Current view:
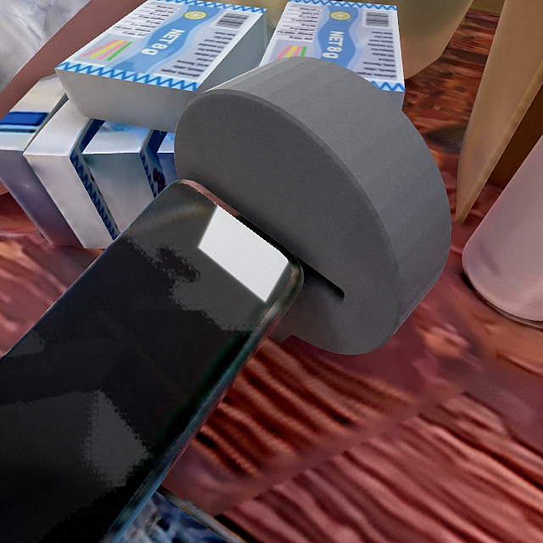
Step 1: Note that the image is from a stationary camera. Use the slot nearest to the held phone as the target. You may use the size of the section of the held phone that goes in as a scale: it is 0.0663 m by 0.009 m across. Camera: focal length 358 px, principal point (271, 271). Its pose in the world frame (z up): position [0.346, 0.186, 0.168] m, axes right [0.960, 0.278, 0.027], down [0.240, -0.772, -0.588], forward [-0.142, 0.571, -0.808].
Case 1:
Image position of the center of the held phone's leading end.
(243, 217)

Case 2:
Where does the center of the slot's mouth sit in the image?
(266, 244)

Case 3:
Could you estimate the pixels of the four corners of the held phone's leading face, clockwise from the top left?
(187, 174), (300, 257), (305, 265), (198, 186)

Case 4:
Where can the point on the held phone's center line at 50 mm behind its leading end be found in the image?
(149, 329)

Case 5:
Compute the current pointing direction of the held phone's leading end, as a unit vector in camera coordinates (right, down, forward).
[0.64, -0.77, 0.06]

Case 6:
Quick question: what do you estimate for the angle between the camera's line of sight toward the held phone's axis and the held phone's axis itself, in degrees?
82.9°

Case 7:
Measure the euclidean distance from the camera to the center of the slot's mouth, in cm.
12.8 cm

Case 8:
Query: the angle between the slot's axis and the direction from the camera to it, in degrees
61.5°

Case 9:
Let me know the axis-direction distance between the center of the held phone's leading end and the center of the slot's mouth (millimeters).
1.6 mm

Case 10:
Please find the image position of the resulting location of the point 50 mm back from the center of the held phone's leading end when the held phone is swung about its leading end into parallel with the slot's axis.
(117, 306)

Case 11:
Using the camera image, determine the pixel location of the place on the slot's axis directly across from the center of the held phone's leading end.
(263, 246)

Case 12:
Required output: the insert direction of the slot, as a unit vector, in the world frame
[0.46, 0.89, 0.00]

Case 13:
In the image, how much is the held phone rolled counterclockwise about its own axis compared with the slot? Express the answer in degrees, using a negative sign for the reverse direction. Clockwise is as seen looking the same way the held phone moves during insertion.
-0.6

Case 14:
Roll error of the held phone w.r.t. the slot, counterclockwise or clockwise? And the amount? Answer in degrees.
clockwise, 0.6°

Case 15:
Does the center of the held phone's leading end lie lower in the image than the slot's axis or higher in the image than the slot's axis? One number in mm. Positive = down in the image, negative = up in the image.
-12.3

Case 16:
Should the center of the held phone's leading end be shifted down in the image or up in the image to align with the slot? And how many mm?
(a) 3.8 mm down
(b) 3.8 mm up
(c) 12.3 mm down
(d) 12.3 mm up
c

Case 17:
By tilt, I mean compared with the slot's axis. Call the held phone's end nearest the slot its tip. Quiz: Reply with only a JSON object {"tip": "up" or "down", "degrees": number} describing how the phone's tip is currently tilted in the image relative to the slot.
{"tip": "up", "degrees": 13.2}

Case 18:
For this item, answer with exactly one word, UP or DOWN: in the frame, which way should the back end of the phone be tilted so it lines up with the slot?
UP

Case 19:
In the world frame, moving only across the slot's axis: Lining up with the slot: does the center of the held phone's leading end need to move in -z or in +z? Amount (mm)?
-z, 7.5 mm

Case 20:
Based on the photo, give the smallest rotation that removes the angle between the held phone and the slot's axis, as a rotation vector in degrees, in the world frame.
[-22, 11, 0]

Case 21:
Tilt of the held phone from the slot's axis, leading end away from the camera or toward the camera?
toward

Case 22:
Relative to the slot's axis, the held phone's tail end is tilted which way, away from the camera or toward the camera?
away

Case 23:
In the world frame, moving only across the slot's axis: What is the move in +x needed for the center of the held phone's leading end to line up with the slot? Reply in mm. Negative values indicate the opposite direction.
8.7

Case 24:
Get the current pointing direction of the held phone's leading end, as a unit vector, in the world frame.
[0.42, 0.80, 0.42]
